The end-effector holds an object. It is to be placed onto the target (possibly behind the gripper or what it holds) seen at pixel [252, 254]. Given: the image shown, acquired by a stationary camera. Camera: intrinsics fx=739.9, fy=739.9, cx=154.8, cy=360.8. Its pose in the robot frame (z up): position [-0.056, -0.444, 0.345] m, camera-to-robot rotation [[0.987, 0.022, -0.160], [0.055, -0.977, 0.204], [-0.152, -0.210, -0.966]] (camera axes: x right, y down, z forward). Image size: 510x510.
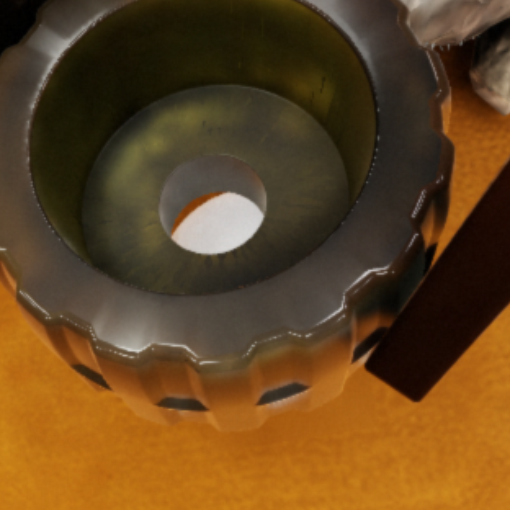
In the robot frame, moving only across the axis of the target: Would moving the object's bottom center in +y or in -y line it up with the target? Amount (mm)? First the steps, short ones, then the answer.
Move right ≈ 4.9 mm, along [0.99, 0.15, 0.00]
Move away from the camera ≈ -0.2 mm, along [-0.15, 0.99, 0.00]
y: 4.9 × 0.15 + -0.2 × 0.99 = 0.5 mm
So: 0.5 mm +y
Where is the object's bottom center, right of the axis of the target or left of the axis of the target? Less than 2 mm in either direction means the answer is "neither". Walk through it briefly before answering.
Bottom at [219, 238], target at [252, 254]
Gap along the axis ≈ 8.5 mm
Pushed straight on, it lands at [222, 257]
Its miss has a component of 29.6 px left
Scale that way ≈ 6.0 px/mm
Offset = 29.6 / 6.0 = 4.9 mm
So: left
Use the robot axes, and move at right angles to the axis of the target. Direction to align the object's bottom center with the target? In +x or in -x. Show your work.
Move right ≈ 4.9 mm, along [0.99, 0.15, 0.00]
Move away from the camera ≈ -0.2 mm, along [-0.15, 0.99, 0.00]
x: 4.9 × 0.99 + -0.2 × -0.15 = 4.9 mm
So: +x
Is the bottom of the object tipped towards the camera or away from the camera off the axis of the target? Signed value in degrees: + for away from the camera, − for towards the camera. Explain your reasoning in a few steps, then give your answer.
Bottom at [219, 238]
30 mm back along its center line: [197, 136]
If it were straight, that would be at [202, 145]
The difference has a component of 9.1 px away from the camera
At about 7.67 px/mm, that's 9.1 / 7.67 = 1.2 mm
Its top leans asin(1.2 / 30) = 2° that way, so its bottom points towards the camera
So: -2
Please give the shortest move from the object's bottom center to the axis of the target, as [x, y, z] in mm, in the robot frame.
[4.9, 0.6, 0.0]
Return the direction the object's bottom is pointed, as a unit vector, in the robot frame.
[0.02, -0.04, -1.00]
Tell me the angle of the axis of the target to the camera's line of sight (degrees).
20
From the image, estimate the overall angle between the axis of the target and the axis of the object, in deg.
2
